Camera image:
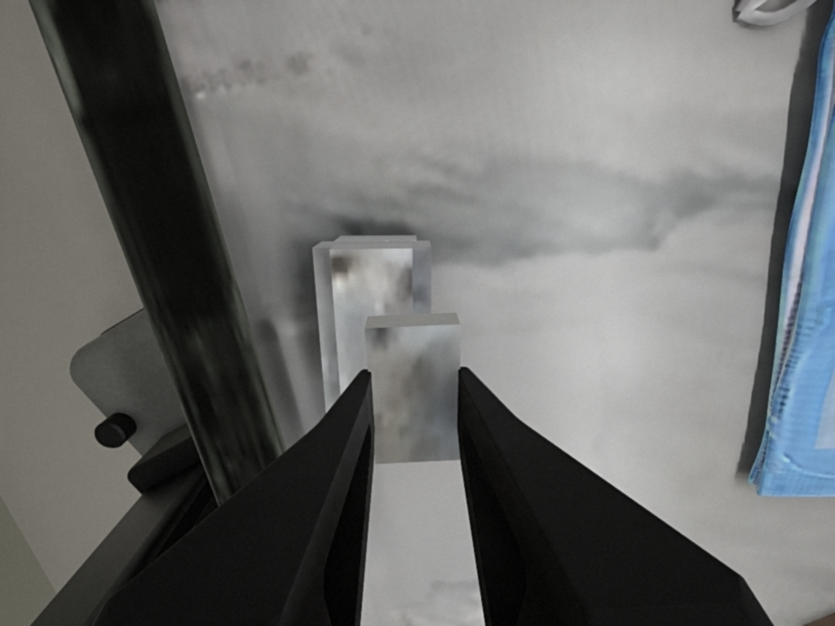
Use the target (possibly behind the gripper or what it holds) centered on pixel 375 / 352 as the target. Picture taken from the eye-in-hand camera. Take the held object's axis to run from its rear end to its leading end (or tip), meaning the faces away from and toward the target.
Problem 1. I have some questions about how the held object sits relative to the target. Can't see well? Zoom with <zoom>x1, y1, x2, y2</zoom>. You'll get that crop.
<zoom>240, 210, 610, 580</zoom>
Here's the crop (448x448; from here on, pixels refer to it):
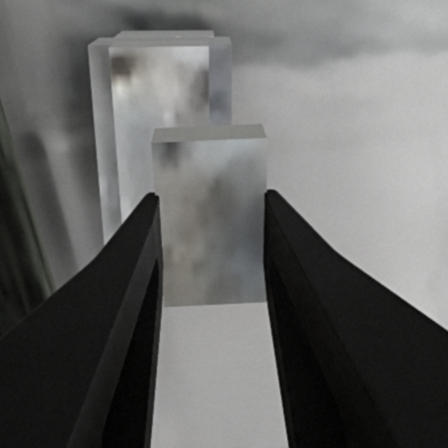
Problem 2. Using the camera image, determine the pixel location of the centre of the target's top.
(164, 172)
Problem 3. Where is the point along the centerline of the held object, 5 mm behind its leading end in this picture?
(212, 218)
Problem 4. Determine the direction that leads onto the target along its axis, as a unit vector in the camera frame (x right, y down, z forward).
[-0.02, -0.31, 0.95]
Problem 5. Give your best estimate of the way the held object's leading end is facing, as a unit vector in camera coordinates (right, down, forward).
[-0.03, -0.33, 0.94]
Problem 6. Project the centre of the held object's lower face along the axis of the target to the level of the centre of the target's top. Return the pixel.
(210, 156)
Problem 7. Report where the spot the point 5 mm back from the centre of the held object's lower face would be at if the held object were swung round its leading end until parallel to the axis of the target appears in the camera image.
(211, 218)
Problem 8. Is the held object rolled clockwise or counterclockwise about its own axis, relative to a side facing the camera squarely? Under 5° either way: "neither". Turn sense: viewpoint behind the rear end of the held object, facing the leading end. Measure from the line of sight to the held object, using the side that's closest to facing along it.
neither
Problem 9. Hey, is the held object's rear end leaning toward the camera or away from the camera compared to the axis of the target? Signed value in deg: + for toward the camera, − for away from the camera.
-2
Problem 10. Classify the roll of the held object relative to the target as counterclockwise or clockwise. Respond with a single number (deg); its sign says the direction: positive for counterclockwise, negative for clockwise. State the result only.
1
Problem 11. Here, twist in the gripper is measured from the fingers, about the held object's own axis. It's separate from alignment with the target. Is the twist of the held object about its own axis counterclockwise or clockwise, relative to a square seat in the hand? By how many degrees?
counterclockwise, 1°
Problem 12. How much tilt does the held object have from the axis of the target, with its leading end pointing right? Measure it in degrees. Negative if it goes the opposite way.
-1
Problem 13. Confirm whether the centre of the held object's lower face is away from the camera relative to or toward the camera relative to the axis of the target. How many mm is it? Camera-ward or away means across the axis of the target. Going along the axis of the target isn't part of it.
toward, 7 mm
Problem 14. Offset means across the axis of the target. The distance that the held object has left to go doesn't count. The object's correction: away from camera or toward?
Away from the camera.
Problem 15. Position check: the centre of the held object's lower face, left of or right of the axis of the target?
right
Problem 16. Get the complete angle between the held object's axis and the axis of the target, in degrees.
2°
